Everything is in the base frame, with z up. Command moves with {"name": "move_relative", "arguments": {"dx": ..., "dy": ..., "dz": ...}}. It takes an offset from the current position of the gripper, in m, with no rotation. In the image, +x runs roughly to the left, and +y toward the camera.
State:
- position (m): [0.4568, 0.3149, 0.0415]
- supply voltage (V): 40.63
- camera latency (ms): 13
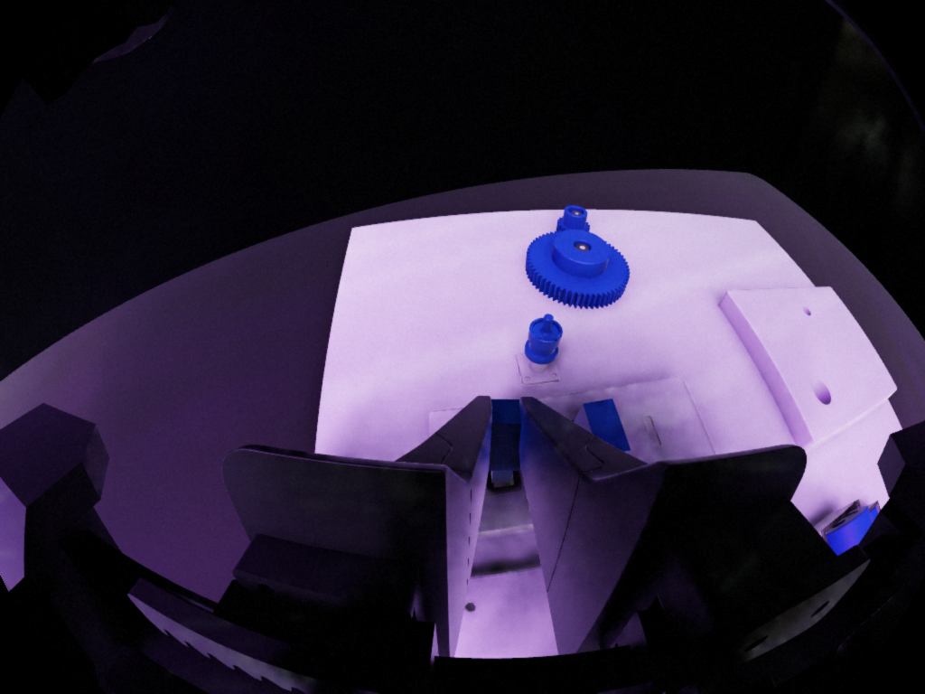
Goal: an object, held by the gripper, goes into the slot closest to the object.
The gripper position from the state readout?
[0.4568, 0.3149, 0.0415]
